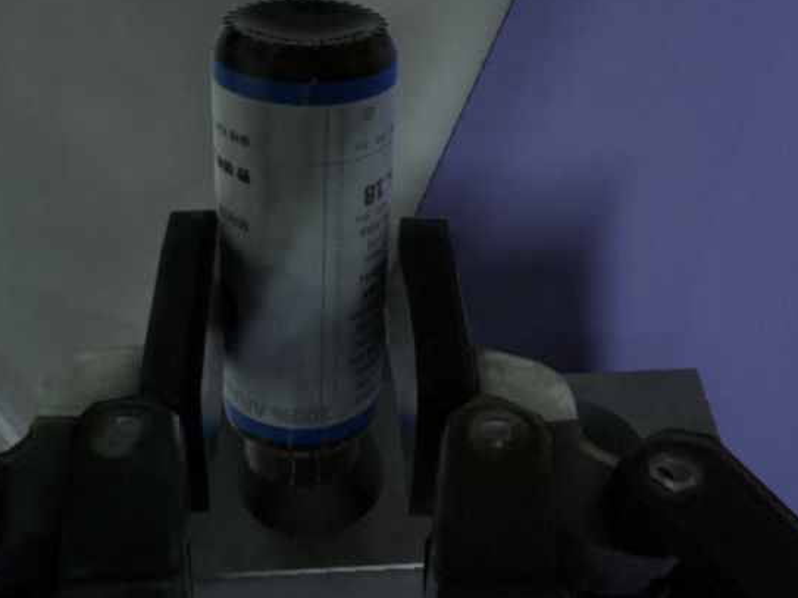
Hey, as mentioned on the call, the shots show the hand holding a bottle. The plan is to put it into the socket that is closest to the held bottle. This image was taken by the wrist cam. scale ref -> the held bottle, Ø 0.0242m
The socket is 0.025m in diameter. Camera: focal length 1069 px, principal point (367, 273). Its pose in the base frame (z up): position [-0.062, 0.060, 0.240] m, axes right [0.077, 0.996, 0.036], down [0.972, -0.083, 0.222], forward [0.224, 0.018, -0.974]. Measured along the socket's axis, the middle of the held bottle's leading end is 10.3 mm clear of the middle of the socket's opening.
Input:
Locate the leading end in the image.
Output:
(301, 448)

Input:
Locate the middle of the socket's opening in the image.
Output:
(310, 471)

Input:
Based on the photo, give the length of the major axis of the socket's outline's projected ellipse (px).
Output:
149 px

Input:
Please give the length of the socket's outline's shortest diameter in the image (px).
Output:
124 px

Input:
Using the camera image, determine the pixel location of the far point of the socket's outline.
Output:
(304, 412)

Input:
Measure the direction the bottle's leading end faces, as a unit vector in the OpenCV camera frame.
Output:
[-0.04, 0.86, 0.51]

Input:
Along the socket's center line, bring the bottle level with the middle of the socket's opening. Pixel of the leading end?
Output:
(304, 484)

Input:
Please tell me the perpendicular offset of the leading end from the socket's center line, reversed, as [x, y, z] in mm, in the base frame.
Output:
[-1.3, 1.0, -2.1]

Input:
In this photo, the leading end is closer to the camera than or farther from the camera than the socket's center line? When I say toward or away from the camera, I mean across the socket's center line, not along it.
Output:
Closer

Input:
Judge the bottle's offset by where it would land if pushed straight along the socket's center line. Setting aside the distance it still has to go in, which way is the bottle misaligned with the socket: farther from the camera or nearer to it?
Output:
Nearer

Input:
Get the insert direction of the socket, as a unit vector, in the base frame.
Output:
[0.84, -0.04, -0.54]

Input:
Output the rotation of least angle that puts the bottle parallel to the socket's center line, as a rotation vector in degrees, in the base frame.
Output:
[3, 15, 3]

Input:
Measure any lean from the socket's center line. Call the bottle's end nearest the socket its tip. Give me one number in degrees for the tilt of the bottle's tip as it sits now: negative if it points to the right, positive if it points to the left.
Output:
+4°

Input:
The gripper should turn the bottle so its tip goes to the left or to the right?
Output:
So the tip goes to the right.

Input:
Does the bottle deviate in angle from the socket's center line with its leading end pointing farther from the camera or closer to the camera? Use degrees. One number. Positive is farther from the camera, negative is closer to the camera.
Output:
-15

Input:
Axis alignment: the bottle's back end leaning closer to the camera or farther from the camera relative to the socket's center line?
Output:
Farther
